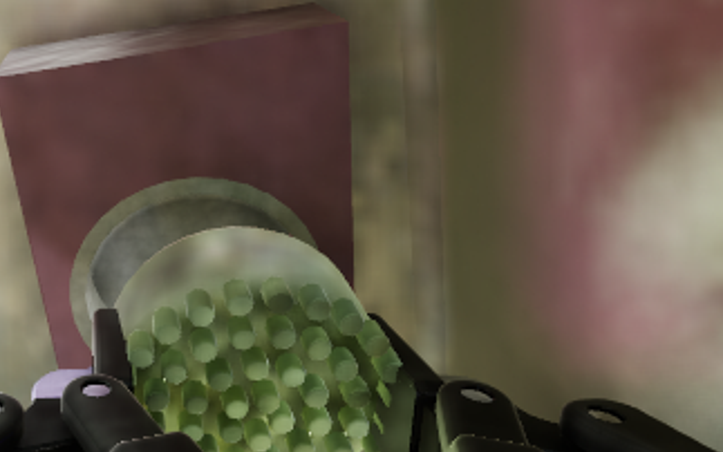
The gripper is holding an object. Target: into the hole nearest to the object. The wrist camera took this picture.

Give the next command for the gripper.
Move the object 6.6 mm to the left and 3.1 mm further from the camera. Then slide it straight in.
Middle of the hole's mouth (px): (195, 294)
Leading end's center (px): (228, 327)
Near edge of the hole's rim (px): (173, 196)
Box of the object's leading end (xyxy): [113, 224, 345, 417]
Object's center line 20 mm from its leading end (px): (243, 379)
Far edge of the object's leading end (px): (247, 415)
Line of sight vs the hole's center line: 32.3°
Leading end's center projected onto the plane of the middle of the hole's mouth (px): (216, 280)
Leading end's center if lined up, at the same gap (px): (205, 342)
